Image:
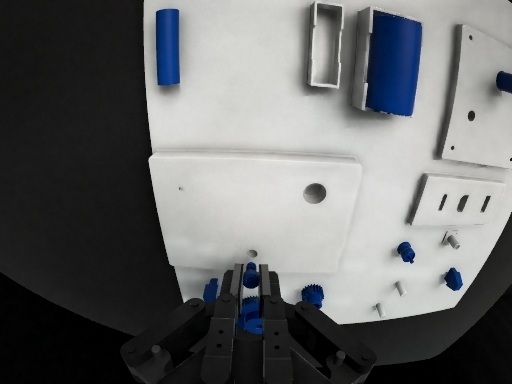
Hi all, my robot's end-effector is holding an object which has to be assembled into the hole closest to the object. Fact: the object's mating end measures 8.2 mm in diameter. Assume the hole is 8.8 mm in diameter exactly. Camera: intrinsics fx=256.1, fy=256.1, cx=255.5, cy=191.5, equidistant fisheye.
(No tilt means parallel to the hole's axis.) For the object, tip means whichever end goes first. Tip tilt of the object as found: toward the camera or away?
As found, the tip is tilted 22.4° away from the camera.

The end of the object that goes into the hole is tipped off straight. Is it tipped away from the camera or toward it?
away

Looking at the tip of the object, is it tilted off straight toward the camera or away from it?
Away

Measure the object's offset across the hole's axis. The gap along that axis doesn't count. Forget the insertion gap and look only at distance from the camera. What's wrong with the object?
Too far from the camera.

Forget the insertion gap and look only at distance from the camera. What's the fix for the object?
Move it toward the camera.

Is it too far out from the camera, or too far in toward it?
Too far out from the camera, 8.7 mm.
